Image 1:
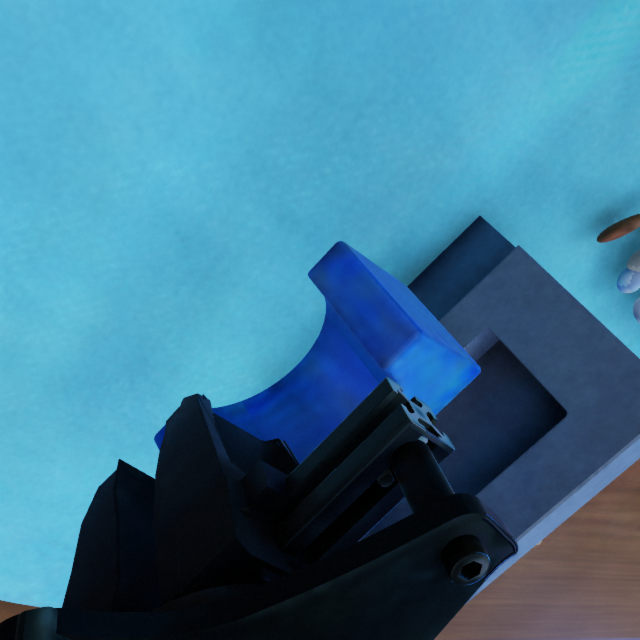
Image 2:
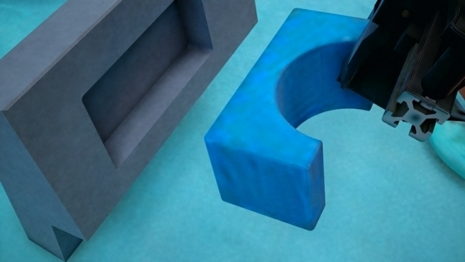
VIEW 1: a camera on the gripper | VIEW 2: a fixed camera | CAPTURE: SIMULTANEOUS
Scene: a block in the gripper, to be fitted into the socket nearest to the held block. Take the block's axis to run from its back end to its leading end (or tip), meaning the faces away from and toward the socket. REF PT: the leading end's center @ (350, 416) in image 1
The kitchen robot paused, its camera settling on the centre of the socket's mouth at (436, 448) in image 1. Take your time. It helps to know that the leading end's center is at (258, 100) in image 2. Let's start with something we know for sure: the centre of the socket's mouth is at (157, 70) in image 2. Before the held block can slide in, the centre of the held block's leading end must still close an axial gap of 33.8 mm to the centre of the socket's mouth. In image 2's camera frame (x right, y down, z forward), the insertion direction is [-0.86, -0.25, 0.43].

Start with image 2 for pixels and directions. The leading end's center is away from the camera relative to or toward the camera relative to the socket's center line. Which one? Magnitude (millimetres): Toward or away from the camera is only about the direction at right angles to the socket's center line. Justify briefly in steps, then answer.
Image 2: leading end at (258, 100), socket at (157, 70)
Image 1: leading end at (350, 416), socket at (436, 448)
Let g be the gap along the axis, d the offset away from image 2's camera, and s the offset downward in image 2
s ≈ 1.2 mm
In image 2 it looks 31.8 mm out along the axis: 0.82 g + 0.57 d = 31.8
In image 1 it looks 20.5 mm out along the axis: 0.41 g + 0.89 d + 0.19 s = 20.5
Solving: g = 33.8 mm, d = 7.2 mm
=> 7.2 mm away

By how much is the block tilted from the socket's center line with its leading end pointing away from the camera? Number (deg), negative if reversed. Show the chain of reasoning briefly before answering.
If it were straight, the block would be seen about 66° from end-on
It's seen about 67° from end-on
Its back end leans 67 - 66 = 1° away from the camera, so its leading end points toward the camera
=> -1

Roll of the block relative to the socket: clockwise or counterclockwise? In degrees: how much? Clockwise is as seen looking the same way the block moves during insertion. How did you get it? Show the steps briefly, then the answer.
Across its leading end, its midline runs from (211, 171) to (296, 41)
Matched to the socket, that would run from (211, 170) to (296, 42)
So it's rolled about 1° counterclockwise
=> 1 deg counterclockwise

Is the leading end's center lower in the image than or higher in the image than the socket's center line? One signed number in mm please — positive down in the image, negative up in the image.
1.2
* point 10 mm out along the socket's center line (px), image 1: (420, 442)
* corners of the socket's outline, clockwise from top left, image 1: (323, 478), (487, 326), (569, 413), (384, 574)
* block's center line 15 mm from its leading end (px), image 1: (314, 403)
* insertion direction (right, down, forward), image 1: [0.52, 0.29, 0.80]
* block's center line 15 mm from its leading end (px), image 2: (303, 112)
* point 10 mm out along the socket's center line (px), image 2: (183, 77)
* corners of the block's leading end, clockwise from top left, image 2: (293, 5), (299, 73), (220, 201), (201, 137)
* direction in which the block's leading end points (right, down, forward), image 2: [-0.87, -0.26, 0.42]
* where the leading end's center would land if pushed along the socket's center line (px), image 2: (168, 77)
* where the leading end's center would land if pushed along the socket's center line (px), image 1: (412, 440)

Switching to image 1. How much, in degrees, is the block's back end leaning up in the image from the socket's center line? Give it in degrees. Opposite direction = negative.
0
